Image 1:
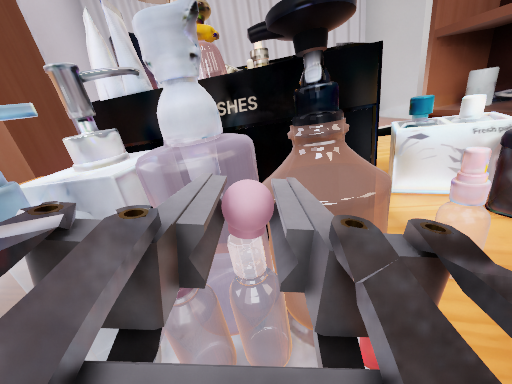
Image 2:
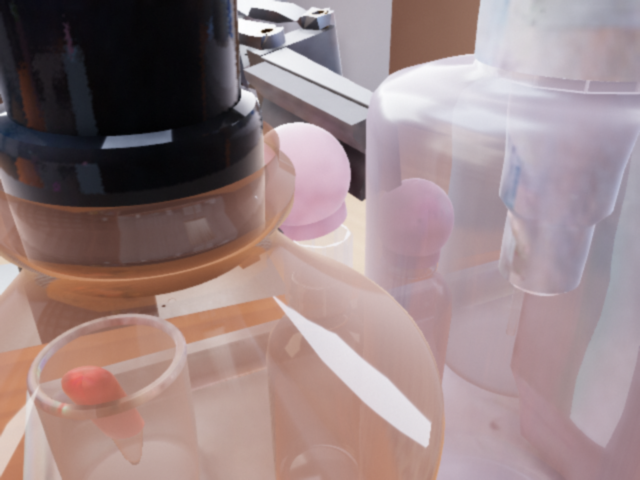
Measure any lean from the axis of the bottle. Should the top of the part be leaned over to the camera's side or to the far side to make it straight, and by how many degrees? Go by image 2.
To the far side, 6 degrees.

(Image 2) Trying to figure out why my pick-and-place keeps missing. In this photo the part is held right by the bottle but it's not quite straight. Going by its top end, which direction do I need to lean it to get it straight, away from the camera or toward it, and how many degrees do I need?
Away from the camera, 6°

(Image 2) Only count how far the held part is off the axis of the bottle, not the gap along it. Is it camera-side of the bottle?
Yes.

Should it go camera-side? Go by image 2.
No.

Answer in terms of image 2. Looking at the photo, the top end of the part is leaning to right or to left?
left

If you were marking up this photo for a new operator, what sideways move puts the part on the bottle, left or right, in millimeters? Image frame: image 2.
Right, 1.8 mm

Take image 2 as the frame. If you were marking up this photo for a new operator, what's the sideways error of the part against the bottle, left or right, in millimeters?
Left, 1.8 mm
